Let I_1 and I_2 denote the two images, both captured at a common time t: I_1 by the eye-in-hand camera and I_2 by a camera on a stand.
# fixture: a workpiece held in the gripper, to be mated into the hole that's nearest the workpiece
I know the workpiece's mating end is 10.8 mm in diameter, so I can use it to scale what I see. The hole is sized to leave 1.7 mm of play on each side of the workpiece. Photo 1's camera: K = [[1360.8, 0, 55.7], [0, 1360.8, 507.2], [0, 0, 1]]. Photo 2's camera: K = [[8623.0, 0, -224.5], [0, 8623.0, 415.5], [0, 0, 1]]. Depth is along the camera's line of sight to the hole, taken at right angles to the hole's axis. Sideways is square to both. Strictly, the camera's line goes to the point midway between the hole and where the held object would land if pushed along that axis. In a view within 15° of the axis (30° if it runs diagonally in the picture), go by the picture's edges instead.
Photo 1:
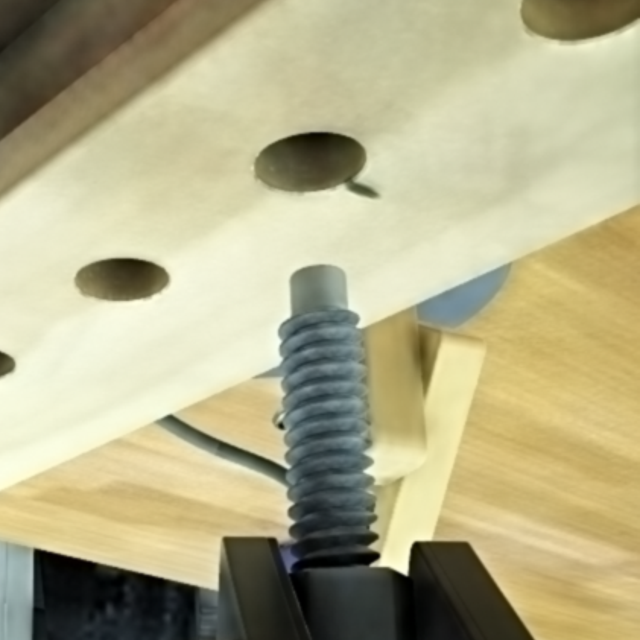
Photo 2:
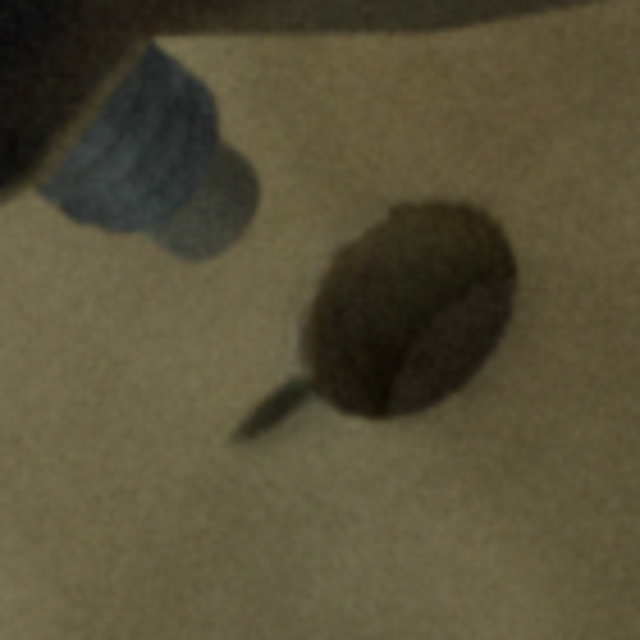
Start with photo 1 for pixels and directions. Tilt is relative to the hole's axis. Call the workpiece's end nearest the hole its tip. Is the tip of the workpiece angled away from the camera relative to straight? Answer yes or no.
no
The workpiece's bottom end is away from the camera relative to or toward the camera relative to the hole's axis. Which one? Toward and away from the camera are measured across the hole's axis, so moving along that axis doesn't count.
away
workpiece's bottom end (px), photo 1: (317, 274)
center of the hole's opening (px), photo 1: (310, 164)
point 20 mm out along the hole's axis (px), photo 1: (318, 303)
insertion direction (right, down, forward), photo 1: [0.01, -0.95, 0.31]
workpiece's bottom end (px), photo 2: (213, 211)
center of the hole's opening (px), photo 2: (408, 308)
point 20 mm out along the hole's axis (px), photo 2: (233, 149)
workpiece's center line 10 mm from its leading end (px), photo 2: (113, 132)
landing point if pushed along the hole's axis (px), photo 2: (324, 311)
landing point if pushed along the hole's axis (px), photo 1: (312, 188)
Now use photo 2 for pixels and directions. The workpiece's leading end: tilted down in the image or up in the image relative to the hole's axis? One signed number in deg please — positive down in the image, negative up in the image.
-2
